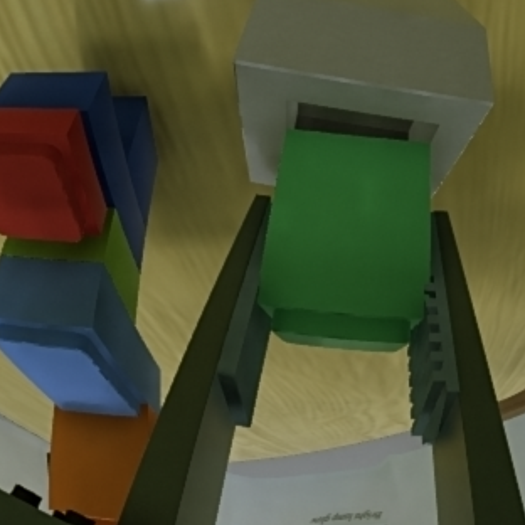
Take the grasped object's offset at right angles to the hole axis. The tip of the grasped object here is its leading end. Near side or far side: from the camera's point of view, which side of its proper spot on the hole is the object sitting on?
Far side
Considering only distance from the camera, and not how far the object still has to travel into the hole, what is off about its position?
It is too far from the camera
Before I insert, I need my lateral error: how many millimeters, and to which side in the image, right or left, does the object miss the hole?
0.8 mm, right
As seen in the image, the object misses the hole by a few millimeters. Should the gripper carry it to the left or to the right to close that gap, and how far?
To the left, 0.8 mm
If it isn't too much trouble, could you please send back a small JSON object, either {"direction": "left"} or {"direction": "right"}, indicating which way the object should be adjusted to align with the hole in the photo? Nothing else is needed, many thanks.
{"direction": "left"}
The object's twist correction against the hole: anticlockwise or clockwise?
The twist correction is clockwise.
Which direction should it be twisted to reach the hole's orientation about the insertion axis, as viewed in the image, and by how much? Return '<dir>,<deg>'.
clockwise,5
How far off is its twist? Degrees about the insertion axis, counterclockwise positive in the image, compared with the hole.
+5
